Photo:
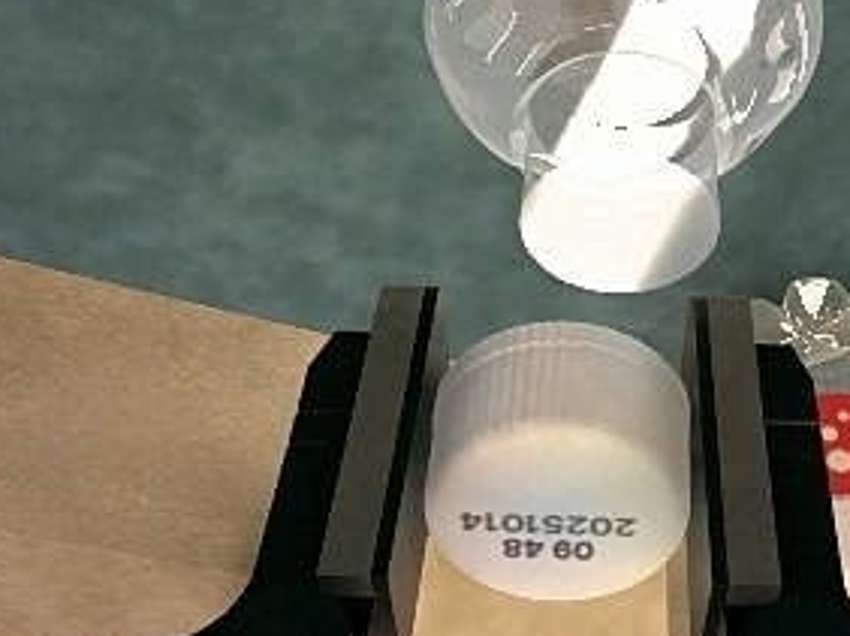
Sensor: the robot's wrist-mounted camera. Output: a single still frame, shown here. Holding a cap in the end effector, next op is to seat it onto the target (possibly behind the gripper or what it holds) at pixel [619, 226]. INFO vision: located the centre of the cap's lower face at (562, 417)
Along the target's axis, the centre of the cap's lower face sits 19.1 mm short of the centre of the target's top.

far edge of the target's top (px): (616, 293)
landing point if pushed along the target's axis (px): (570, 294)
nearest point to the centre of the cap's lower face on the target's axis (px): (617, 349)
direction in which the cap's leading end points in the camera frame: [-0.01, -0.51, 0.86]
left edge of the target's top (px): (518, 222)
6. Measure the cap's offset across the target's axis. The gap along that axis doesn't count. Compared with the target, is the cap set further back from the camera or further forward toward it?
Further back
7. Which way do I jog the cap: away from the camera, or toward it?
toward
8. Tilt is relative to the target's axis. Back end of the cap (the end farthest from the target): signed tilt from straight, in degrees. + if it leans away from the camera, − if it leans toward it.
-9°
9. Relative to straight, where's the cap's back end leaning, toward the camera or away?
It's leaning toward the camera.
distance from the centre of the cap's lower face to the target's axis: 14 mm
